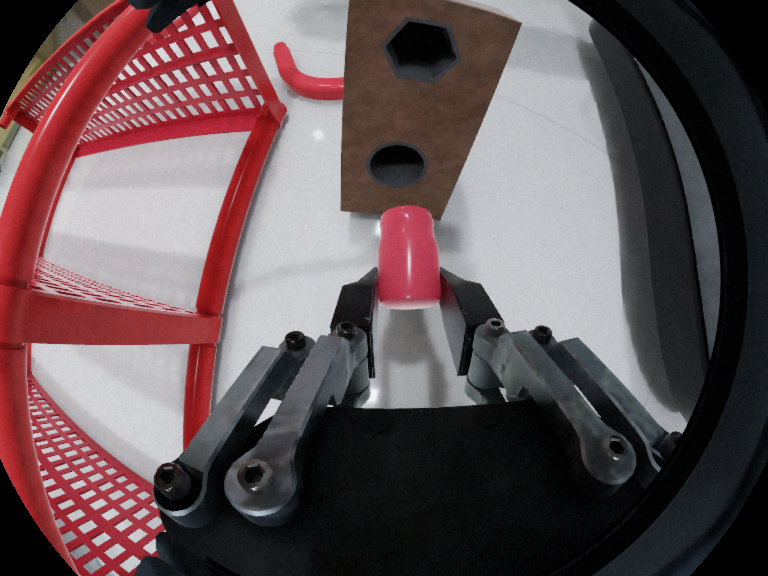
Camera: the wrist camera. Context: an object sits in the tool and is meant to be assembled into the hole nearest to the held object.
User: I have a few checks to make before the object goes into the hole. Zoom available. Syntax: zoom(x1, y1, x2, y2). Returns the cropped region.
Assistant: zoom(330, 100, 570, 340)
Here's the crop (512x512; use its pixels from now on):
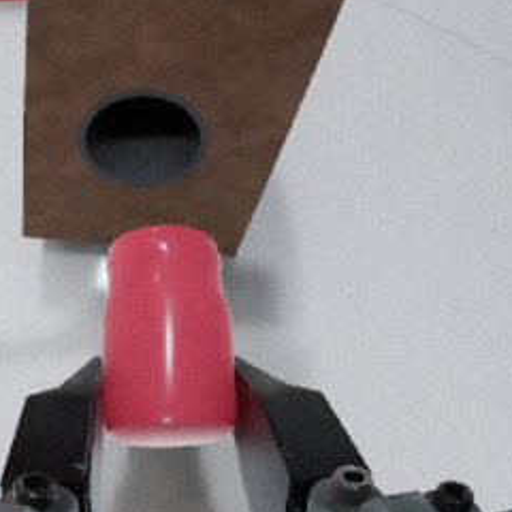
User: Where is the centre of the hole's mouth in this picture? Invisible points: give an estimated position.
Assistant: [143, 141]
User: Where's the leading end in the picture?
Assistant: [162, 250]
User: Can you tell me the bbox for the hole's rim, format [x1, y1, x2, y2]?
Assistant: [85, 96, 200, 182]
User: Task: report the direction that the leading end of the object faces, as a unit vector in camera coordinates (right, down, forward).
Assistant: [-0.02, -0.98, 0.21]
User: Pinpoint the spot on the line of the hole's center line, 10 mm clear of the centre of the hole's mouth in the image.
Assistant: [143, 168]
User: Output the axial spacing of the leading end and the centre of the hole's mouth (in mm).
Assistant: 34
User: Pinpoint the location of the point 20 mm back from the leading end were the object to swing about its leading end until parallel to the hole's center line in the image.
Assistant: [165, 325]
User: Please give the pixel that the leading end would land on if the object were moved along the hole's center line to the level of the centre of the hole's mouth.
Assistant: [158, 150]
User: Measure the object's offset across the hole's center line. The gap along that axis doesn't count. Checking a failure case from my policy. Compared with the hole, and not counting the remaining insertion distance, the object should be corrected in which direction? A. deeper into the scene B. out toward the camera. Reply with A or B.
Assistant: B
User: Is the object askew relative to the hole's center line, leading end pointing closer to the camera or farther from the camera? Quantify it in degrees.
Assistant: 14° closer
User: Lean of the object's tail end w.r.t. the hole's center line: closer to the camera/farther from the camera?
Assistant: Farther
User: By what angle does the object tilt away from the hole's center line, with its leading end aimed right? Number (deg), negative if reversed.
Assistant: -1
